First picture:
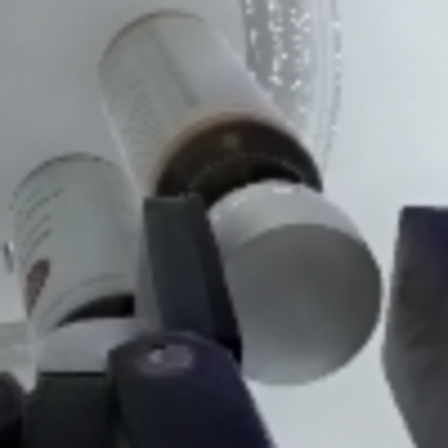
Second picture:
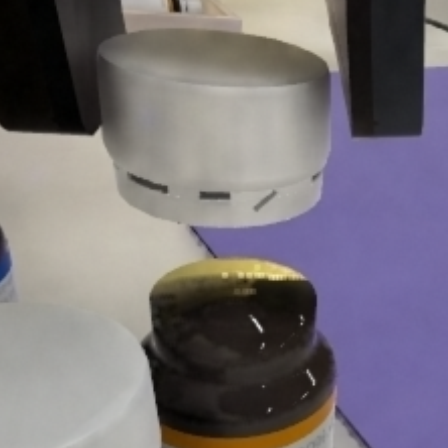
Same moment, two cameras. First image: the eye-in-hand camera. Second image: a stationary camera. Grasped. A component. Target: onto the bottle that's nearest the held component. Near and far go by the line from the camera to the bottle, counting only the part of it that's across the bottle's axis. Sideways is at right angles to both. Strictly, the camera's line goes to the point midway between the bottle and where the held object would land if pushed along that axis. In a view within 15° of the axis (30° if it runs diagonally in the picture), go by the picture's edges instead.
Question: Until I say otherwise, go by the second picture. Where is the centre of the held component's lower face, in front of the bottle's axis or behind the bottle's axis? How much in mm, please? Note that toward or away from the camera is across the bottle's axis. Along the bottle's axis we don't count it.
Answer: behind, 2.0 mm
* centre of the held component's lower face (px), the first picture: (267, 259)
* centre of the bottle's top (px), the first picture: (253, 233)
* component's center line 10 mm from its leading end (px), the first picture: (287, 294)
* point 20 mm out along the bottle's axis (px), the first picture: (291, 299)
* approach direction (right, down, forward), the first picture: [-0.13, -0.43, 0.90]
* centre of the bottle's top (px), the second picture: (235, 295)
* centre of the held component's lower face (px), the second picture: (223, 185)
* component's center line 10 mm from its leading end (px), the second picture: (219, 90)
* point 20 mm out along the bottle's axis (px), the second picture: (231, 121)
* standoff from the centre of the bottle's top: 12.4 mm
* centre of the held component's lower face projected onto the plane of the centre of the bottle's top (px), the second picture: (226, 286)
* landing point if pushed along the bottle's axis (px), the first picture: (245, 220)

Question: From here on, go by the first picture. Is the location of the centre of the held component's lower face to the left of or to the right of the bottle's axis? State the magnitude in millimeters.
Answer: left, 0.1 mm
